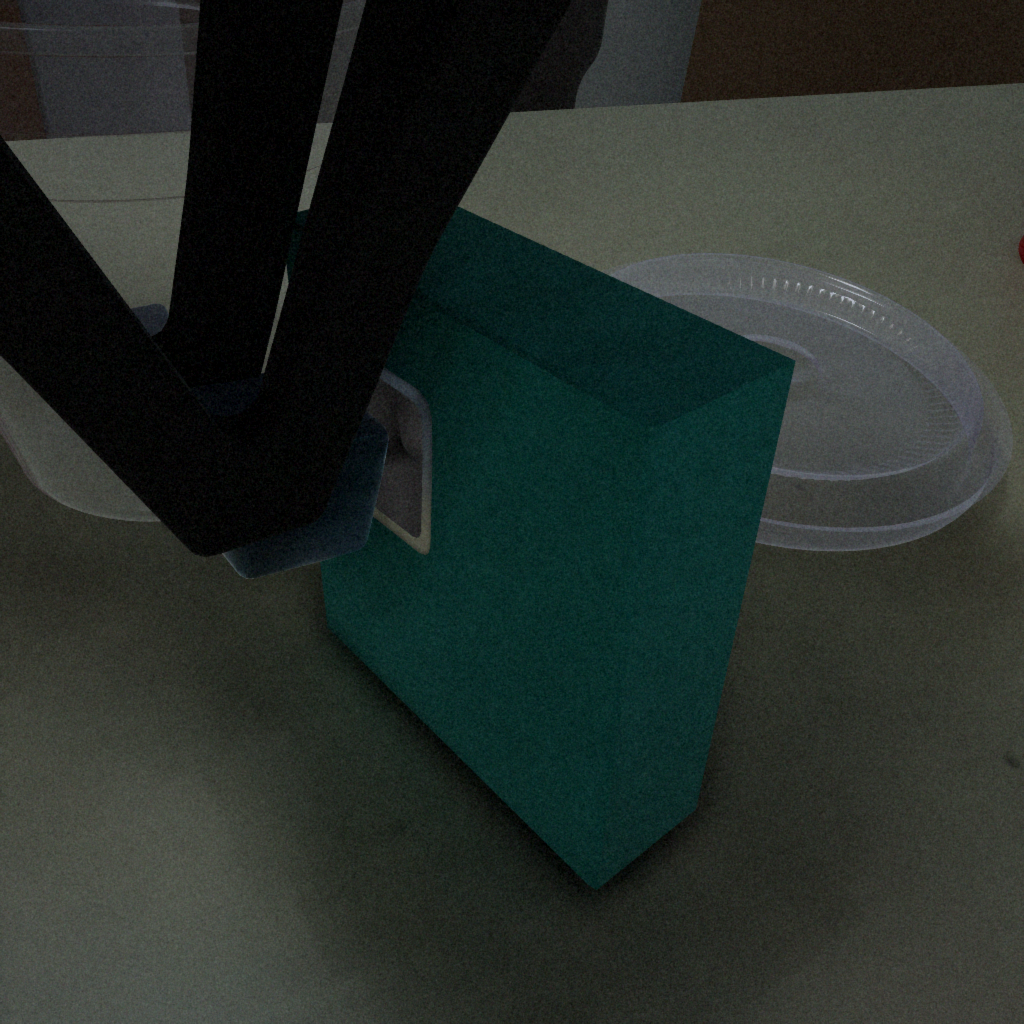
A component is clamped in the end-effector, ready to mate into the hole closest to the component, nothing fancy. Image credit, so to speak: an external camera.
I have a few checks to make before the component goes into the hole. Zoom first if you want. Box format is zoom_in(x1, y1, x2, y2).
zoom_in(140, 280, 520, 660)
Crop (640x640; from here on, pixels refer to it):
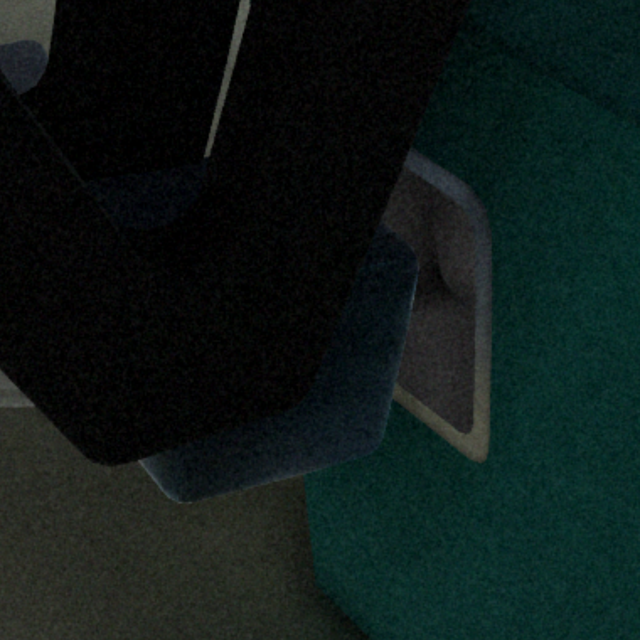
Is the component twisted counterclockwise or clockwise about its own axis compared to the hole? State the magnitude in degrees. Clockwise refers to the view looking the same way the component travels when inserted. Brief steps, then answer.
Across its leading end, its midline runs from [338, 394] to [360, 187]
Matched to the hole, that would run from [341, 397] to [357, 185]
So it's rolled about 3° clockwise
=> 3 degrees clockwise
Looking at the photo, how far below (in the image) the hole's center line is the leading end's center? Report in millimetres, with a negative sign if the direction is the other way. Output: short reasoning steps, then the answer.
Leading end at [349, 295], hole at [391, 275]
Gap along the axis ≈ 3.5 mm
Pushed straight in, it lands at [389, 278]
Its miss has a component of 2.4 px toward the bottom of the picture
Scale that way ≈ 13.55 px/mm
Offset = 2.4 / 13.55 = 0.2 mm
=> 0.2
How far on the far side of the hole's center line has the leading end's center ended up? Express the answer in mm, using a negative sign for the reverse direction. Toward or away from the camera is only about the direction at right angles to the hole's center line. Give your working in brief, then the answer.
Leading end at [349, 295], hole at [391, 275]
Gap along the axis ≈ 3.5 mm
Pushed straight in, it lands at [389, 278]
Its miss has a component of 3.6 px to the far side
Scale that way ≈ 6.09 px/mm
Offset = 3.6 / 6.09 = 0.6 mm
=> 0.6
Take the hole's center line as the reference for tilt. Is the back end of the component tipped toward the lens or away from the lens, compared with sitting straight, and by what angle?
Toward the lens, 4°
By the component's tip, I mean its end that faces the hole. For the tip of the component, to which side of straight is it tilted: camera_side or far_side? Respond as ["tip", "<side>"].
["tip", "far_side"]
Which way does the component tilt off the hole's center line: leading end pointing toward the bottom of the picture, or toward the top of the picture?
down
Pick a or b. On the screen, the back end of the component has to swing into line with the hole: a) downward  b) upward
a
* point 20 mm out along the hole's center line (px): [146, 374]
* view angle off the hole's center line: 63 degrees
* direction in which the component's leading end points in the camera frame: [0.76, -0.23, 0.61]
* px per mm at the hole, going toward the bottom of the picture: 13.6
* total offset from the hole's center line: 0.6 mm
